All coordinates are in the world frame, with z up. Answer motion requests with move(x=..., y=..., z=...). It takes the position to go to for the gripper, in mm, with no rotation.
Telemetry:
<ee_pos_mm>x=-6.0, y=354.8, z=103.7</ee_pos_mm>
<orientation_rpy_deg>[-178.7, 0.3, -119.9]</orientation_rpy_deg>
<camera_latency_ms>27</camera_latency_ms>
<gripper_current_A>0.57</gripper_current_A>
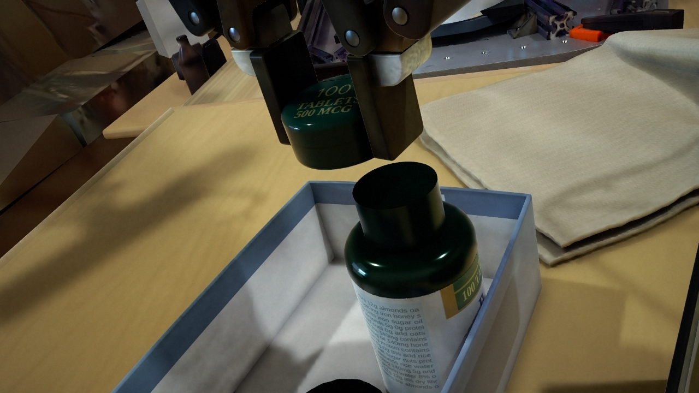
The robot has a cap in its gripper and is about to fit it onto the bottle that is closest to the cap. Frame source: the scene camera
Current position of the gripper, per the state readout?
x=-6.0, y=354.8, z=103.7

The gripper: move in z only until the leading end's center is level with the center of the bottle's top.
move(x=-6.0, y=354.8, z=87.3)

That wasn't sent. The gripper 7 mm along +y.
move(x=-6.0, y=361.8, z=103.7)
